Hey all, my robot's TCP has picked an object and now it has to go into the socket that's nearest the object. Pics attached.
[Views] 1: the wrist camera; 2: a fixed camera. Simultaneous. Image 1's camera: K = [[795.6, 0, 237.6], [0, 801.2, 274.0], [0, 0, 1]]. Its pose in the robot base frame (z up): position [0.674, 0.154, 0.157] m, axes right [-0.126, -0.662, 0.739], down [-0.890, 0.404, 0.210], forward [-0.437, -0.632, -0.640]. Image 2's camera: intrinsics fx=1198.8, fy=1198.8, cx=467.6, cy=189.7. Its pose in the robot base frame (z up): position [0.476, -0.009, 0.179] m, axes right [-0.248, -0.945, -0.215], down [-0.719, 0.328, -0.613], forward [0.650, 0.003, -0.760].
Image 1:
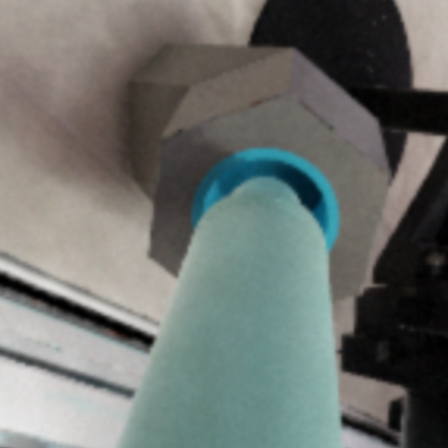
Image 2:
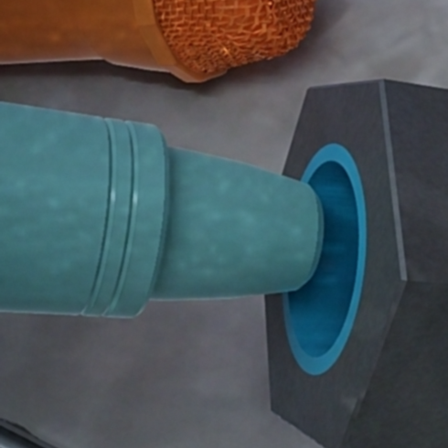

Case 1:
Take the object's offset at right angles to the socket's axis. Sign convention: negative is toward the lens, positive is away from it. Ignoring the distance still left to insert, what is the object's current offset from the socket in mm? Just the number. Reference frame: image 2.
2.2

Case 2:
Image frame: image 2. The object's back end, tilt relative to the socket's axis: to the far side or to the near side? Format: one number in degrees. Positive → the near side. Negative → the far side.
0
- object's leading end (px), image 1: (265, 208)
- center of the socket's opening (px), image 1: (264, 219)
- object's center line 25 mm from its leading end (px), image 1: (259, 250)
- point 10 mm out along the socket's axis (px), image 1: (262, 235)
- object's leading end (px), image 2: (307, 237)
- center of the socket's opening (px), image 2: (320, 258)
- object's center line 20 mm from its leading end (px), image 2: (184, 225)
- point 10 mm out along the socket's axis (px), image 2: (260, 253)
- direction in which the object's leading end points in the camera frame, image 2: [0.89, 0.11, 0.45]
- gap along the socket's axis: 1.8 mm
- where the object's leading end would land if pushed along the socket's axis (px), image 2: (318, 238)
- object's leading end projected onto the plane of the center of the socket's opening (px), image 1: (265, 205)
